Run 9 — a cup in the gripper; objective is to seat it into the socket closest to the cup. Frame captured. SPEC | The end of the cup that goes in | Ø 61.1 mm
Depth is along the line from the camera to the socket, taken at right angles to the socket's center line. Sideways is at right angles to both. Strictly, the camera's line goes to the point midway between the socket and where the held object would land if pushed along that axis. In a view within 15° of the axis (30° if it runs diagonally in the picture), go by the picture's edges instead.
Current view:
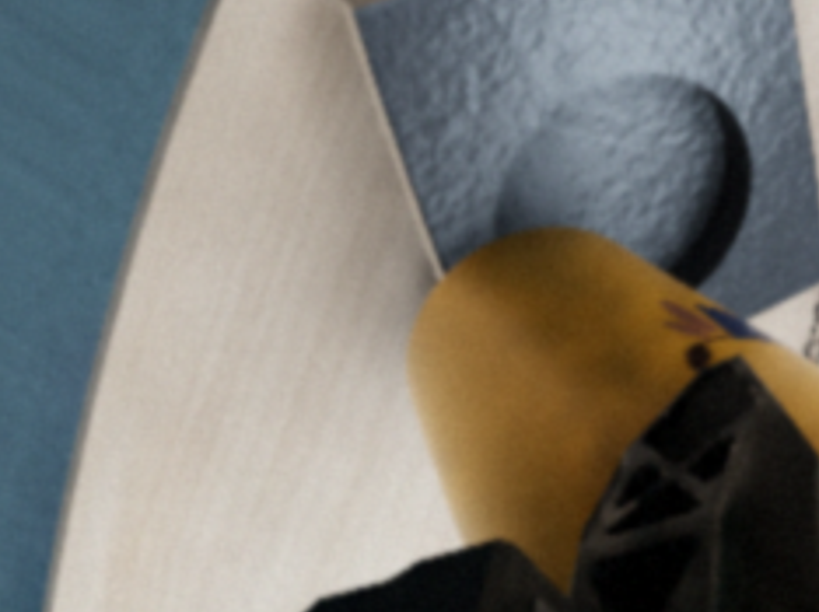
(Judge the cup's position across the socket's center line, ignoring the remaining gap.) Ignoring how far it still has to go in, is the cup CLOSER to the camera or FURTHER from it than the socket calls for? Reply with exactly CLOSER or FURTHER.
FURTHER
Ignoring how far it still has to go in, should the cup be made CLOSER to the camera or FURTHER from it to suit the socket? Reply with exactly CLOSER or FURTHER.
CLOSER
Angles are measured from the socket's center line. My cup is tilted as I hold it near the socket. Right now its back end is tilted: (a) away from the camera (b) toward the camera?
b
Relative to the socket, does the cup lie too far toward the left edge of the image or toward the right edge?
It lies too far toward the left edge.
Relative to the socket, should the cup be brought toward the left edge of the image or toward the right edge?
It should be brought toward the right edge.
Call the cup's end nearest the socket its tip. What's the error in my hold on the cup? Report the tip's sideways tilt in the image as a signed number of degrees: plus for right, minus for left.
-3°
